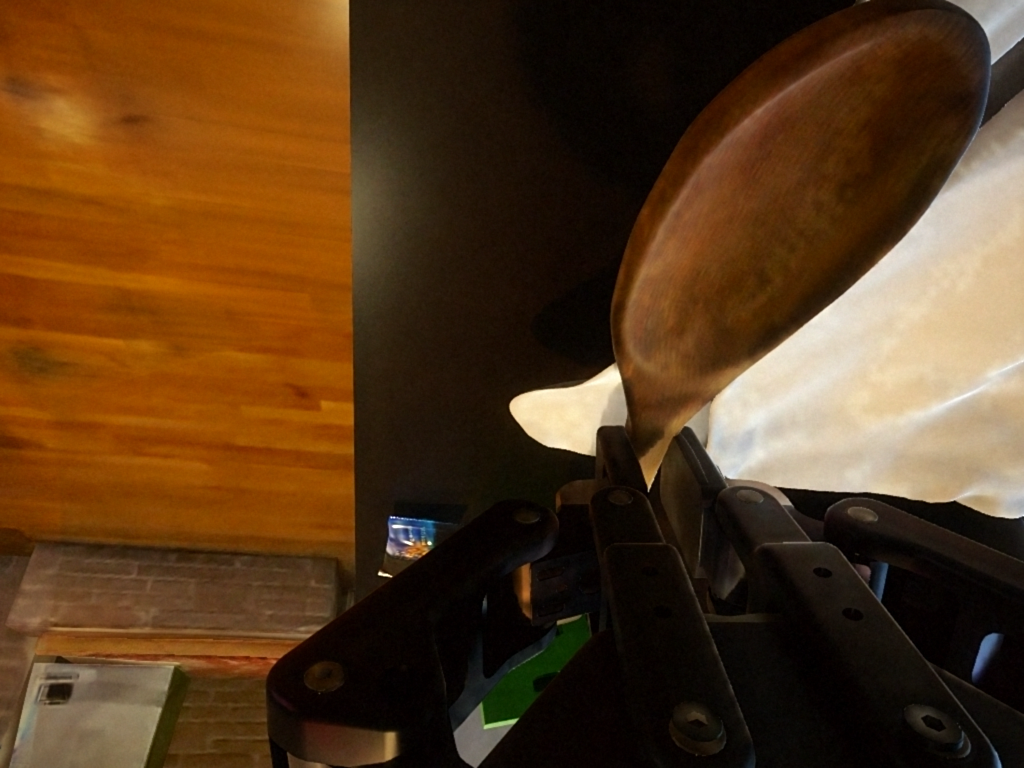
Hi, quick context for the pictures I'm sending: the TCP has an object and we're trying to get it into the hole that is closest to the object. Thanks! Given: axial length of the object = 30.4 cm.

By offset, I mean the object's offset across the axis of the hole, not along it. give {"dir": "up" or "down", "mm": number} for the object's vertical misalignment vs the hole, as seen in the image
{"dir": "down", "mm": 8}
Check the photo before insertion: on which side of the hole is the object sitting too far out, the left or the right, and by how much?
The left, 1 mm
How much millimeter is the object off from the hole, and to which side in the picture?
1 mm to the left
